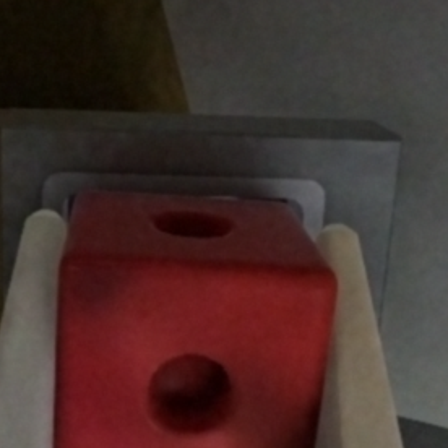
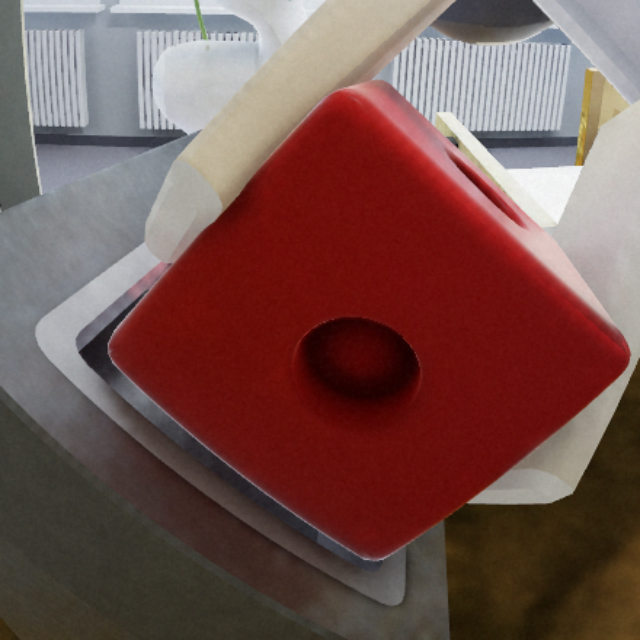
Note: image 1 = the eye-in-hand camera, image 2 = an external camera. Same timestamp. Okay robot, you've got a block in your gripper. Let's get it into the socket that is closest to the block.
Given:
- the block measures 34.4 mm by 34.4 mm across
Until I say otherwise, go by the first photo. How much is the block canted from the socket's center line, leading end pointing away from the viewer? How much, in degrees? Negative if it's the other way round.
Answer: -1
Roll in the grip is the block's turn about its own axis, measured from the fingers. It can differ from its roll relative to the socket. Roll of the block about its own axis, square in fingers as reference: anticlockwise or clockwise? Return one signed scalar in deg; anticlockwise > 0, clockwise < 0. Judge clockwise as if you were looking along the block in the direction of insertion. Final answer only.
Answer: -1
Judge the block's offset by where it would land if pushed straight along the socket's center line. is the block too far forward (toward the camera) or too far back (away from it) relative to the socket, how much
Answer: too far forward, 3.2 mm
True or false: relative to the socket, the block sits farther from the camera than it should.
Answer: False
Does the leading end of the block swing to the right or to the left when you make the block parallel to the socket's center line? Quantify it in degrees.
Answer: 1 deg left
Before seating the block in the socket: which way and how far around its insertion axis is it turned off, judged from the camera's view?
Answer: clockwise 2°
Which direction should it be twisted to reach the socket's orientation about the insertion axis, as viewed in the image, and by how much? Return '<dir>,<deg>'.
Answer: counterclockwise,2
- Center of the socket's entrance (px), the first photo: (178, 309)
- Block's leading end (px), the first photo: (175, 293)
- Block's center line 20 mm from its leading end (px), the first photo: (183, 346)
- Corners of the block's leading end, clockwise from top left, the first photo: (76, 186), (290, 200), (267, 392), (67, 382)
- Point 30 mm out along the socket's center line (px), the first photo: (193, 393)
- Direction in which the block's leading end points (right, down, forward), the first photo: [-0.03, -0.30, 0.95]
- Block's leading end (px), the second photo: (273, 392)
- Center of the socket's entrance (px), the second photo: (269, 380)
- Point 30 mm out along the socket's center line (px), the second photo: (442, 213)
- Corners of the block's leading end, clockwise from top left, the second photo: (92, 356), (212, 250), (390, 406), (372, 574)
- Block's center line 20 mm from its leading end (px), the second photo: (390, 284)
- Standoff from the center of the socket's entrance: 1.0 mm
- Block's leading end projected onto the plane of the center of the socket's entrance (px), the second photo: (268, 397)
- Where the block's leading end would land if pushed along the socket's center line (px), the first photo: (175, 291)
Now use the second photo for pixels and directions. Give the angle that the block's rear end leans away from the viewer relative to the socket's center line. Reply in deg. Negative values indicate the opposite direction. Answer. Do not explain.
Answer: 1
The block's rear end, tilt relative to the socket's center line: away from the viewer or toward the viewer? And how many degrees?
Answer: 1 deg away
